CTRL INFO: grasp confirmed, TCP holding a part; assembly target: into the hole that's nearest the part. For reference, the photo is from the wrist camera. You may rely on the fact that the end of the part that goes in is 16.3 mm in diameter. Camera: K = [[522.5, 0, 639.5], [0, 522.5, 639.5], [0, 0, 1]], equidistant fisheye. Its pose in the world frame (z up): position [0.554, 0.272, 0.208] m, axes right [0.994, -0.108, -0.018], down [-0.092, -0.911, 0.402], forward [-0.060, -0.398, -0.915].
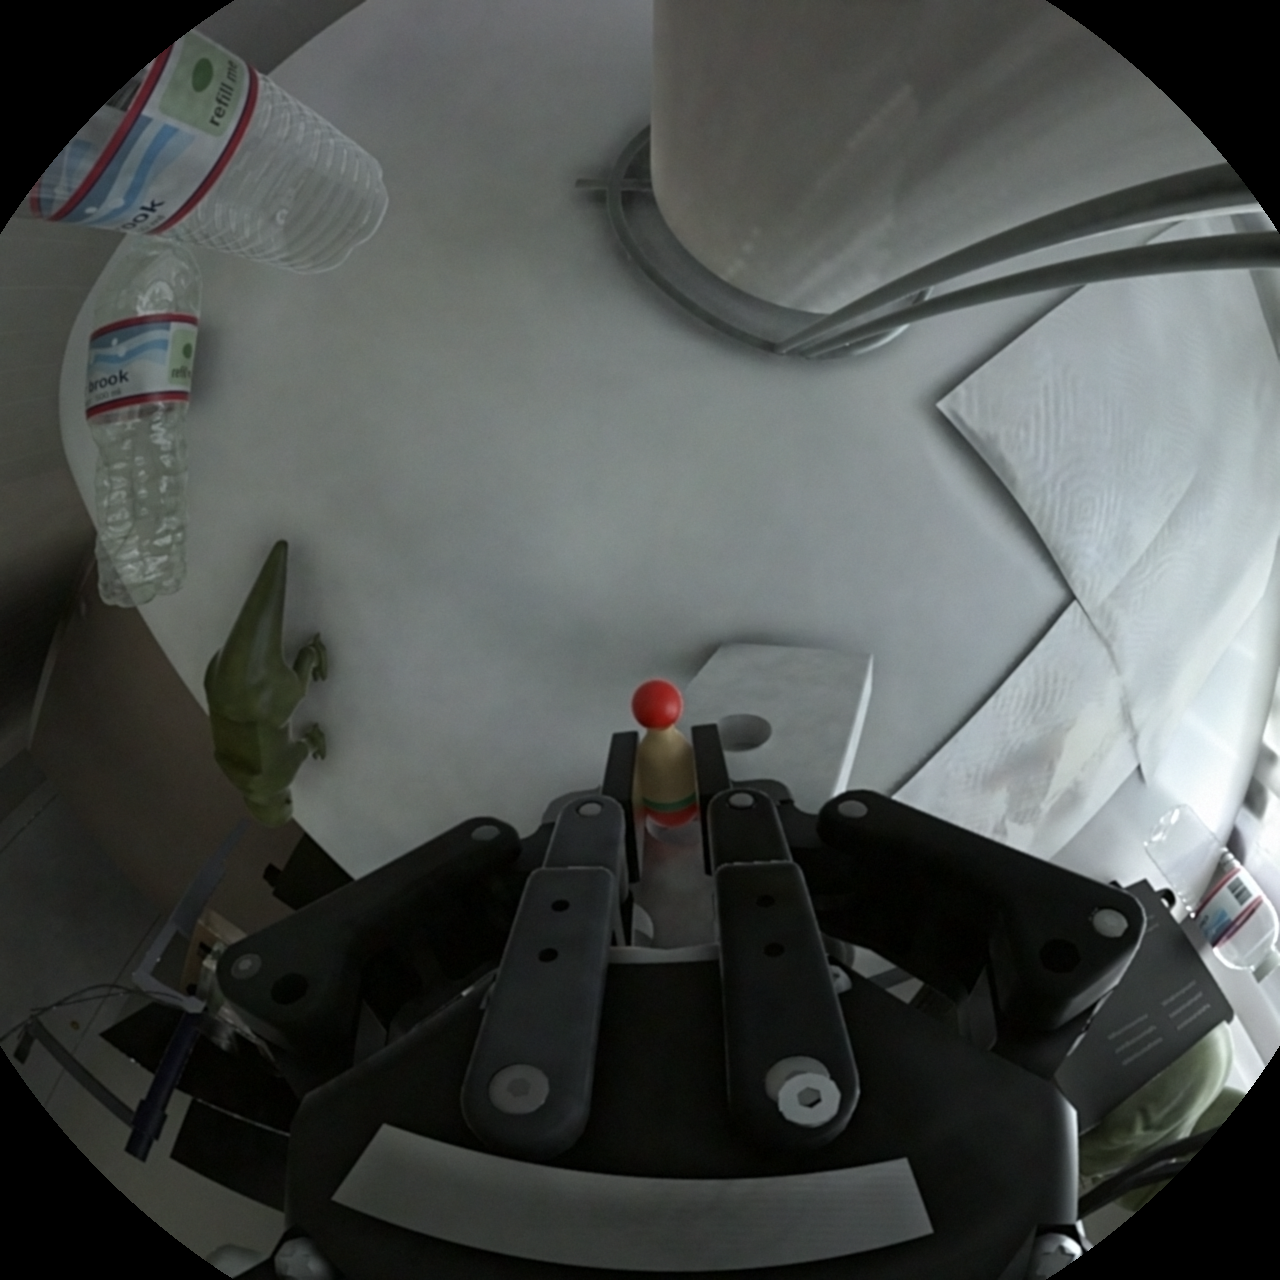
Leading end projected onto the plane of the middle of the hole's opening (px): [674, 814]
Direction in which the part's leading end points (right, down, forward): [0.15, 0.90, 0.41]
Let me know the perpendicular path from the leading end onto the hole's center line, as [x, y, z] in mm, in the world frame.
[3.0, 0.2, 1.4]
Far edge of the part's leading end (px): [671, 796]
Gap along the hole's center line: 1 mm
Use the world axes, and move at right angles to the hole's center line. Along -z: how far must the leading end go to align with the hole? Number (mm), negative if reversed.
-1
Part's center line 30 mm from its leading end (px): [658, 719]
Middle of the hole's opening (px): [685, 816]
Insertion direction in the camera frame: [0.16, 0.90, 0.39]
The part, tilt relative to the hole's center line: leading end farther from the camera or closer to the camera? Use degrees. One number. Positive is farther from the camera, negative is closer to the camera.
1
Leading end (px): [673, 812]
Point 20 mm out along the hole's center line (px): [676, 757]
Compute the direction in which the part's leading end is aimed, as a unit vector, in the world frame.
[0.04, -1.00, -0.02]
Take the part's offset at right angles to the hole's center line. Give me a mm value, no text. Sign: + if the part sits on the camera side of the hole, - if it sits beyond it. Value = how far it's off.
-2
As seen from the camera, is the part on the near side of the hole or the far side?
far
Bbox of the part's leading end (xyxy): [649, 796, 698, 830]
